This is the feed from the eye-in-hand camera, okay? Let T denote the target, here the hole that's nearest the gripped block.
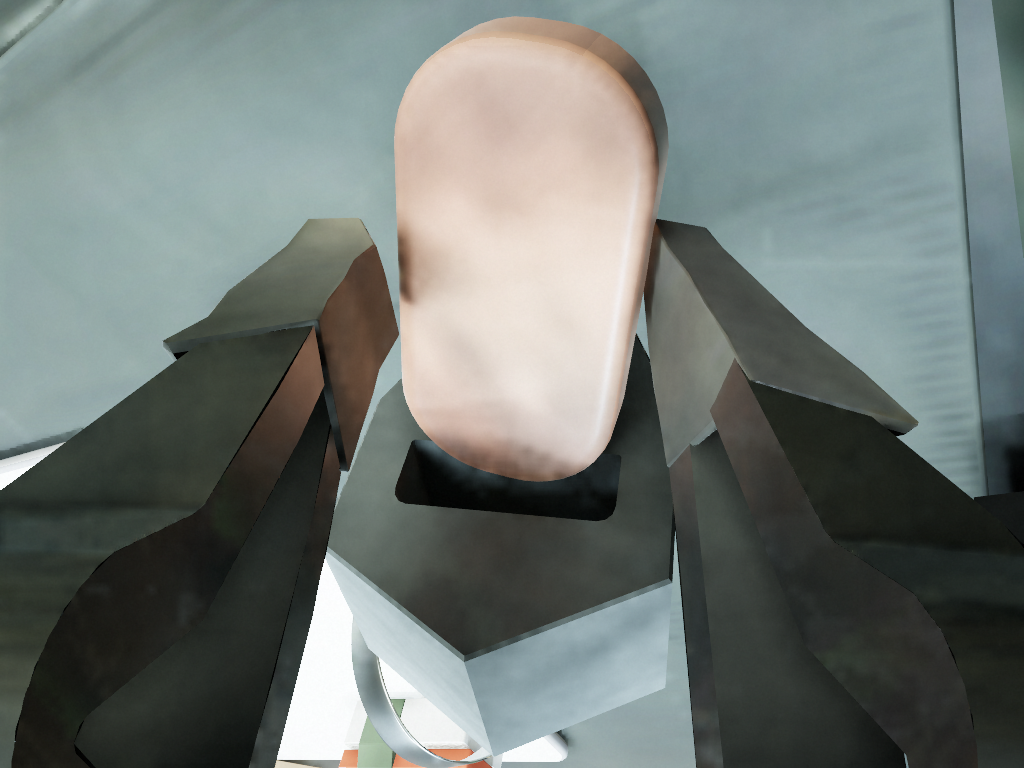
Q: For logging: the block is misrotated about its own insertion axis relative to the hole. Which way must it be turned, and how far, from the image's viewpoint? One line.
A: counterclockwise 7 degrees
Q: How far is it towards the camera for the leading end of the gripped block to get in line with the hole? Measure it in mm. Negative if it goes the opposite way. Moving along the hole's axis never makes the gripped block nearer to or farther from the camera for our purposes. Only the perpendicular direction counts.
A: 2.6
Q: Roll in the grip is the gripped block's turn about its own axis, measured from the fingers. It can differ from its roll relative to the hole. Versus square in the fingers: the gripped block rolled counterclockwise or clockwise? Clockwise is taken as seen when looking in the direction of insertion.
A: Clockwise
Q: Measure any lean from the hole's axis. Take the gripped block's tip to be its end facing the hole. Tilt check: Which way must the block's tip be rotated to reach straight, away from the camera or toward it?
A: The tip must be rotated 6° away from the camera.
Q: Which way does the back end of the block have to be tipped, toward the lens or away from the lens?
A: Toward the lens
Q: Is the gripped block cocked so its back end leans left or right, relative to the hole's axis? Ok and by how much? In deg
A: Right, 10°
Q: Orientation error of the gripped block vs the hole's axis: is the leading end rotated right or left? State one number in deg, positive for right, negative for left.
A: -10
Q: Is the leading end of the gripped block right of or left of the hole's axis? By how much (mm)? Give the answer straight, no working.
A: Right, 0.5 mm
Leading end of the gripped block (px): (506,459)
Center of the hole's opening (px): (506,478)
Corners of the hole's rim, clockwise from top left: (412,439), (621,455), (613,522), (389,502)
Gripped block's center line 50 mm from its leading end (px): (527,171)
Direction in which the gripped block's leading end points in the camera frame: [-0.06, 0.79, 0.61]
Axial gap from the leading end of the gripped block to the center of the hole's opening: 1.6 mm
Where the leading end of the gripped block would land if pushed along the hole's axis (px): (507,465)
